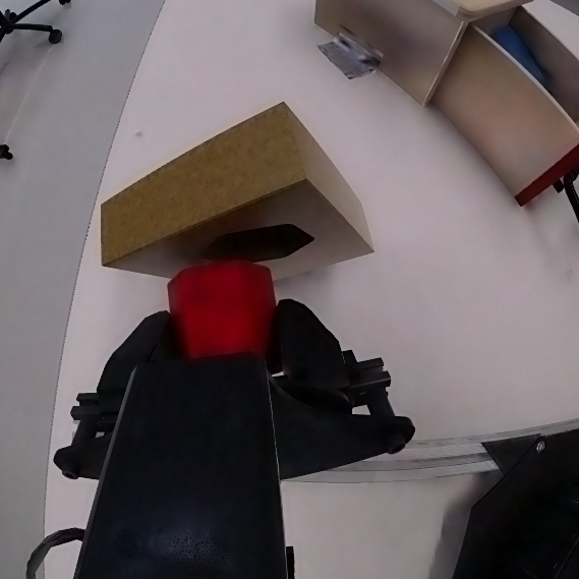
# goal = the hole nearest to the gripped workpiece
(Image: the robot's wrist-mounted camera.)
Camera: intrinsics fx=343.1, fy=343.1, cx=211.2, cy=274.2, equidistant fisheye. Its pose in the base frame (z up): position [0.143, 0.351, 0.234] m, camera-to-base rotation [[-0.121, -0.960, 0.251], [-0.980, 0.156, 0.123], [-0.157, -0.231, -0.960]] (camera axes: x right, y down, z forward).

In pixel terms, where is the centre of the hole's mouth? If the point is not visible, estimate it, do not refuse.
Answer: (257, 247)

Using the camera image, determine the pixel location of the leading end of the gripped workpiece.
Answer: (217, 273)

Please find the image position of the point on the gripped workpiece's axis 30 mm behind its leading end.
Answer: (228, 348)

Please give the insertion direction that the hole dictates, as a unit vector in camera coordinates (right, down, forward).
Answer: [-0.12, -0.96, 0.25]

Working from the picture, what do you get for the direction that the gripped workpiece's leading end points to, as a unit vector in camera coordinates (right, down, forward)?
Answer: [-0.13, -0.97, 0.22]

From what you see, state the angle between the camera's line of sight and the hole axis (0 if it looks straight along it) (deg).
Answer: 72°

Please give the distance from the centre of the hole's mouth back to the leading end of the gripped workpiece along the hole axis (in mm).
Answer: 6.5 mm

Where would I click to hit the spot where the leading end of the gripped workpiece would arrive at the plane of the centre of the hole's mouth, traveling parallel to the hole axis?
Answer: (215, 258)

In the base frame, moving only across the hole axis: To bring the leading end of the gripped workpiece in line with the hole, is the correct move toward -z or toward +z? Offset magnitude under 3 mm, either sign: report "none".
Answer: +z

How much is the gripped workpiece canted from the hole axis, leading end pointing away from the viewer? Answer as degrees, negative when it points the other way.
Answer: -2

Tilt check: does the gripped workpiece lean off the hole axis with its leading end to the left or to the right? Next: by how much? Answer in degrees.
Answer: 0°

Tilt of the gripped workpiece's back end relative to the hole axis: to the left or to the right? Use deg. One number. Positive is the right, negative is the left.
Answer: 0

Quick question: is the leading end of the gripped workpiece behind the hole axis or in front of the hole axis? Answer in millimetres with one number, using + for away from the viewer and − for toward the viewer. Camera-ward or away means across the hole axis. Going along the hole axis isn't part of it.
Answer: 6.3

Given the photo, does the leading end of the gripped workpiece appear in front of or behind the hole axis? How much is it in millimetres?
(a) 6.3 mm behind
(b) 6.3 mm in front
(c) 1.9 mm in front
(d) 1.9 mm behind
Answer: a

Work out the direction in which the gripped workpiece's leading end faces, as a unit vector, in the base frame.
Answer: [1.00, 0.00, 0.03]

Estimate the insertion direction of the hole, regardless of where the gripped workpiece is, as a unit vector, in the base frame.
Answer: [1.00, 0.00, 0.00]
